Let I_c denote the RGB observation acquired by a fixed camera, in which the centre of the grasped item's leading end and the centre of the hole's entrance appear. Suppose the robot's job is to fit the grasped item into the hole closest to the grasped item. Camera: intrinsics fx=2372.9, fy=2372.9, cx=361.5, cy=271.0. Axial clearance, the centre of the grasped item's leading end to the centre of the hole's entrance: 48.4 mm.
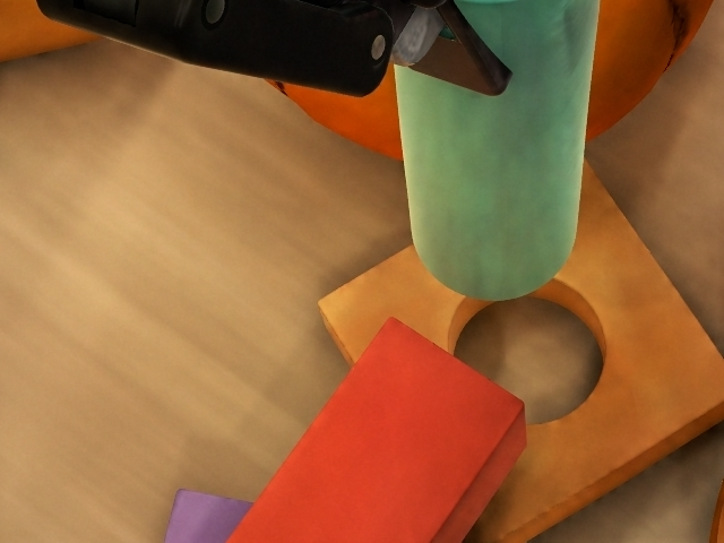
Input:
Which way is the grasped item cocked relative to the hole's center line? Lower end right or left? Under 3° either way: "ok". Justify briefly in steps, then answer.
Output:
Lower end at (493, 224)
50 mm back along its center line: (494, 139)
If it were straight, that would be at (486, 146)
The difference has a component of 9.2 px right
At about 4.88 px/mm, that's 9.2 / 4.88 = 1.9 mm
Its top leans asin(1.9 / 50) = 2° that way, so its lower end points left
Answer: ok
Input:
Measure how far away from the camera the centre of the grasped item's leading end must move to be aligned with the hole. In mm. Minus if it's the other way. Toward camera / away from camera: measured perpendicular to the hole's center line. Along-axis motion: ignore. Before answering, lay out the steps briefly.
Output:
Lower end at (493, 224), hole at (525, 347)
Gap along the axis ≈ 48.4 mm
Pushed straight in, it lands at (500, 288)
Its miss has a component of 61.6 px away from the camera
Scale that way ≈ 3.94 px/mm
Offset = 61.6 / 3.94 = 15.6 mm
Answer: -15.6
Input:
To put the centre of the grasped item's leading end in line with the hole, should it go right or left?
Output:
right
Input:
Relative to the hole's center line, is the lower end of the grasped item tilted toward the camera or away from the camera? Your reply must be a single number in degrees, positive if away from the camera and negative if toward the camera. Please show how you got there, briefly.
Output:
If it were straight, the grasped item would be seen about 19° from end-on
It's seen about 20° from end-on
Its top leans 20 - 19 = 1° away from the camera, so its lower end points toward the camera
Answer: -1
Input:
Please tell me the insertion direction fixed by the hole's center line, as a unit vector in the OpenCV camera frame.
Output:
[0.08, 0.30, 0.95]
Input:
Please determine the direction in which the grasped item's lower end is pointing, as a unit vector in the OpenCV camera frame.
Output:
[0.05, 0.33, 0.94]
